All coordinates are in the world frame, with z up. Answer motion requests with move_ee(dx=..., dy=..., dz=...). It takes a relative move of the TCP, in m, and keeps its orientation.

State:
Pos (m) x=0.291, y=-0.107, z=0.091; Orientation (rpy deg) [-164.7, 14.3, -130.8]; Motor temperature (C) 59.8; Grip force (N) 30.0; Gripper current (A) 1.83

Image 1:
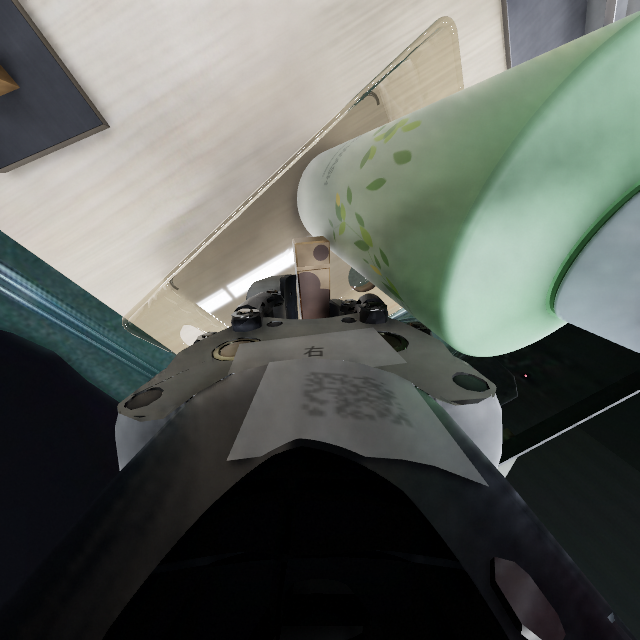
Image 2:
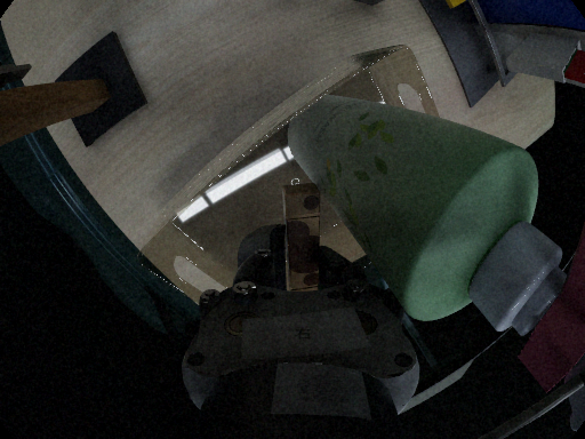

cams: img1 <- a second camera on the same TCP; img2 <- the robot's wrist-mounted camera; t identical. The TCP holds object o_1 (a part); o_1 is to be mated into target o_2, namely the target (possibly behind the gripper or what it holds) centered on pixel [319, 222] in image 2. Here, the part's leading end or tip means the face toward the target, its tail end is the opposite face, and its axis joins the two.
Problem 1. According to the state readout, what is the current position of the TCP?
x=0.291, y=-0.107, z=0.091

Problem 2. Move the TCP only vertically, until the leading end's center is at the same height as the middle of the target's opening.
move_ee(dx=0.000, dy=0.000, dz=-0.005)

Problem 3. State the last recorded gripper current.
1.83 A
